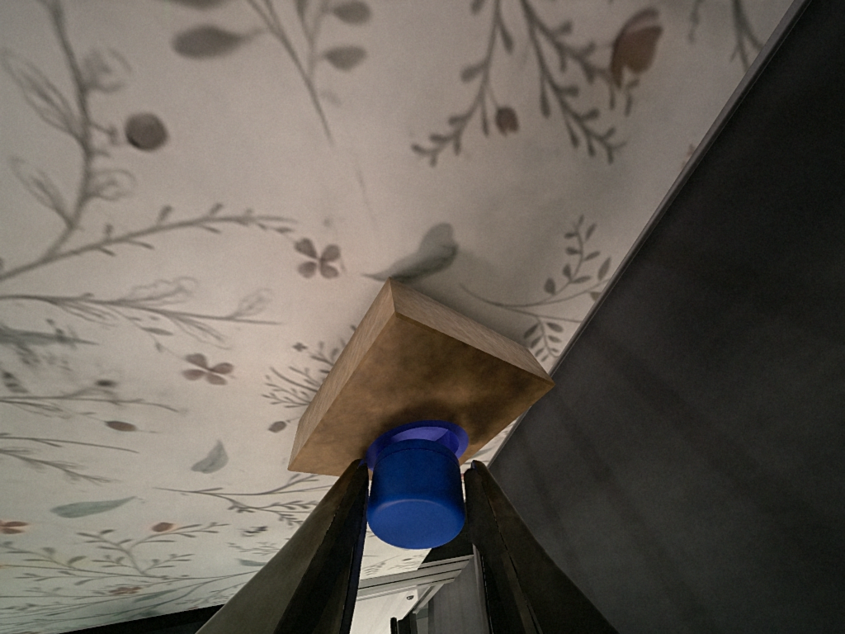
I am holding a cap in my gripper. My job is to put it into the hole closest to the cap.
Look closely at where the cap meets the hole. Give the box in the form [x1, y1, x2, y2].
[310, 400, 510, 600]
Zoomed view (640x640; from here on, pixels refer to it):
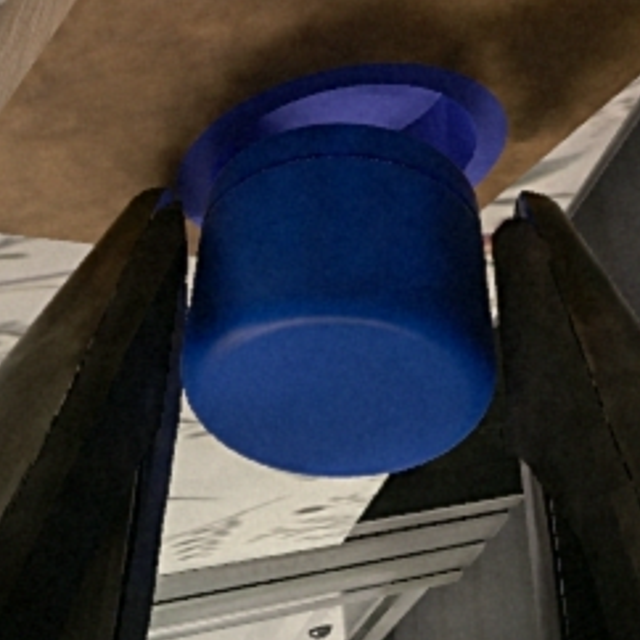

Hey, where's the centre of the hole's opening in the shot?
(346, 166)

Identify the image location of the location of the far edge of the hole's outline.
(356, 230)

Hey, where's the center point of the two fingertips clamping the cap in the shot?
(342, 243)

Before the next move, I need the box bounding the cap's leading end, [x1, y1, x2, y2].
[205, 120, 478, 303]

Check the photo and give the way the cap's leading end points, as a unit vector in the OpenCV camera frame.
[0.00, -0.41, 0.91]

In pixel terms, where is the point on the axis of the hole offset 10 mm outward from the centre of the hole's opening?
(362, 257)

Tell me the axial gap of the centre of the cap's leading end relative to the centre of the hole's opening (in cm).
0.64 cm

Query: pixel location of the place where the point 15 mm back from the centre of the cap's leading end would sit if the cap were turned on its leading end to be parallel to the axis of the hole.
(367, 381)

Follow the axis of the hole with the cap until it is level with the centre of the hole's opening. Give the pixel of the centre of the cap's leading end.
(333, 161)

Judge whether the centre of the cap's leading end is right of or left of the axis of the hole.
left

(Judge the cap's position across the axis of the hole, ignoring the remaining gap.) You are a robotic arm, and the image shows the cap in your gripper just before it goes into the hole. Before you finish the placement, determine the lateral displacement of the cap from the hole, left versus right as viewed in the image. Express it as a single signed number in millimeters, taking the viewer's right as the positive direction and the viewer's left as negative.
-1.4 mm

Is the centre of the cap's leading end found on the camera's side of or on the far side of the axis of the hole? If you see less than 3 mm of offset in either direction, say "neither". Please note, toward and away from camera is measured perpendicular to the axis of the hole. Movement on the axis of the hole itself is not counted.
neither

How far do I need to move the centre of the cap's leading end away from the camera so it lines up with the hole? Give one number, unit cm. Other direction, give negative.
0.17

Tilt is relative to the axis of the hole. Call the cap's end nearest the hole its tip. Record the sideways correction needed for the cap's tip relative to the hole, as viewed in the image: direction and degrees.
Left, 10°

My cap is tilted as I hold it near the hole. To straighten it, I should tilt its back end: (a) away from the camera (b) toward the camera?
a

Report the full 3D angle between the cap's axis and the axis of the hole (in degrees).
14°

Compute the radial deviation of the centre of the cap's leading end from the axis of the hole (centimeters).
0.22 cm
